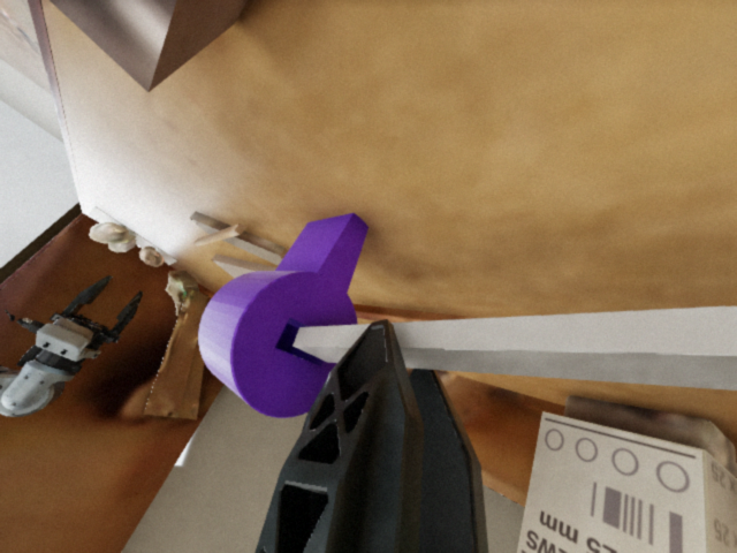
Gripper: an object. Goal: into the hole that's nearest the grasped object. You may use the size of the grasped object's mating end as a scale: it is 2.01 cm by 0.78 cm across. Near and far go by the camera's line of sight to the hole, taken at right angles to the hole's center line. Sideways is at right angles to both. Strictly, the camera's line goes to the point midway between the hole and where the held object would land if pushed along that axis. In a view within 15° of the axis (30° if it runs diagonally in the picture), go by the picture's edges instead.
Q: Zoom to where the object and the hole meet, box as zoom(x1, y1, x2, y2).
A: zoom(180, 220, 490, 530)
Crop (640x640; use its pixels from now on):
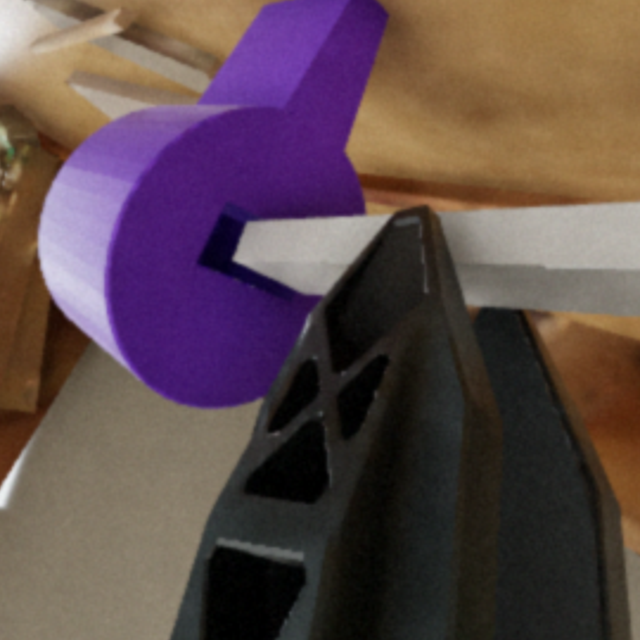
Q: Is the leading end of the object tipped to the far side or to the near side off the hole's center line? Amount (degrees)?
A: near side, 1°
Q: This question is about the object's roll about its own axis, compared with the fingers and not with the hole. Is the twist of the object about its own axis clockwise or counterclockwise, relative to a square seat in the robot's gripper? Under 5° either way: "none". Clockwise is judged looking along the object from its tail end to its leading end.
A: counterclockwise
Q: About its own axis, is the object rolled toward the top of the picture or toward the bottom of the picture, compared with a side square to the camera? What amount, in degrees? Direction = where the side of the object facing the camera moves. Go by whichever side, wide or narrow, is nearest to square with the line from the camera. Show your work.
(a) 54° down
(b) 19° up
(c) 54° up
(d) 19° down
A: Across its leading end, its midline runs from [269, 278] to [282, 240]
Square to the camera, that would run from [274, 279] to [277, 239]
So it's rolled about 19° toward the top of the picture
Answer: b
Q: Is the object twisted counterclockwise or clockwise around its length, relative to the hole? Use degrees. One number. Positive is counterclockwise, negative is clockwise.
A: -1
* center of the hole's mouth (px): [260, 254]
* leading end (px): [276, 259]
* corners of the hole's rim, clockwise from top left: [226, 200], [316, 245], [291, 302], [195, 263]
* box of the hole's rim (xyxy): [195, 200, 316, 302]
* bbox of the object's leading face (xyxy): [230, 221, 315, 294]
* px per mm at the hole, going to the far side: 4.0
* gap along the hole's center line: 5.1 mm
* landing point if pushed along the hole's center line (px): [262, 254]
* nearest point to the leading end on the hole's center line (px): [274, 258]
